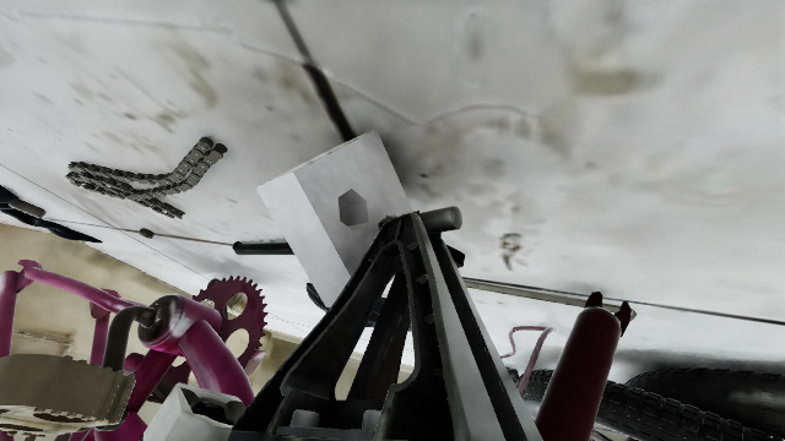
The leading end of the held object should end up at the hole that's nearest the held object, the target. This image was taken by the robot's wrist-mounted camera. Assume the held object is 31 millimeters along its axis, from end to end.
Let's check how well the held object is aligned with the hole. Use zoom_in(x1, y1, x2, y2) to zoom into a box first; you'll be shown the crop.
zoom_in(310, 130, 480, 300)
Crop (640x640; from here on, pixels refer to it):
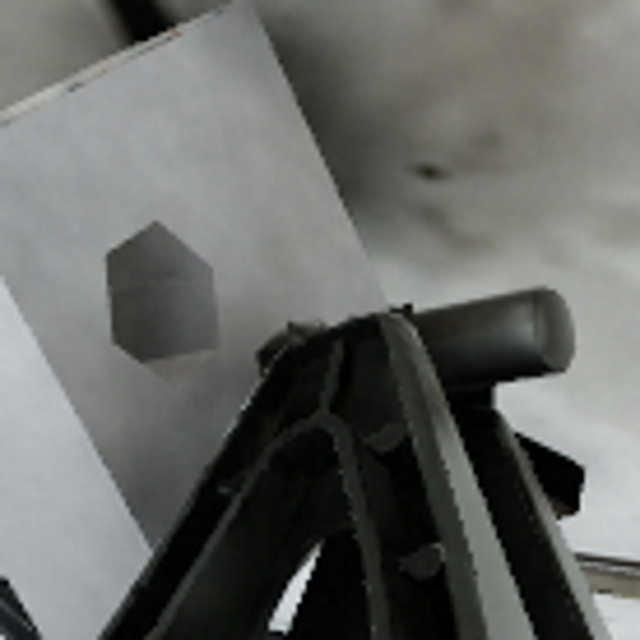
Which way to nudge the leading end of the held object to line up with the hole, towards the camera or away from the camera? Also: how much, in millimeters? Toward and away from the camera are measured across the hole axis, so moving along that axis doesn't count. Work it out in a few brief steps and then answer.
Leading end at [282, 380], hole at [165, 303]
Gap along the axis ≈ 6.9 mm
Pushed straight in, it lands at [235, 387]
Its miss has a component of 52.7 px away from the camera
Scale that way ≈ 6.79 px/mm
Offset = 52.7 / 6.79 = 7.8 mm
So: 7.8 mm towards
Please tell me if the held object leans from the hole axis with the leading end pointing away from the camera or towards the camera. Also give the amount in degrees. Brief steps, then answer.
Leading end at [282, 380]
30 mm back along its center line: [543, 331]
If it were straight, that would be at [529, 341]
The difference has a component of 17.7 px away from the camera
At about 5.77 px/mm, that's 17.7 / 5.77 = 3.1 mm
Its back end leans asin(3.1 / 30) = 6° that way, so its leading end points towards the camera
So: 6° towards
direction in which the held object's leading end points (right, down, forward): [-0.80, 0.17, 0.57]
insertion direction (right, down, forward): [-0.75, 0.14, 0.65]
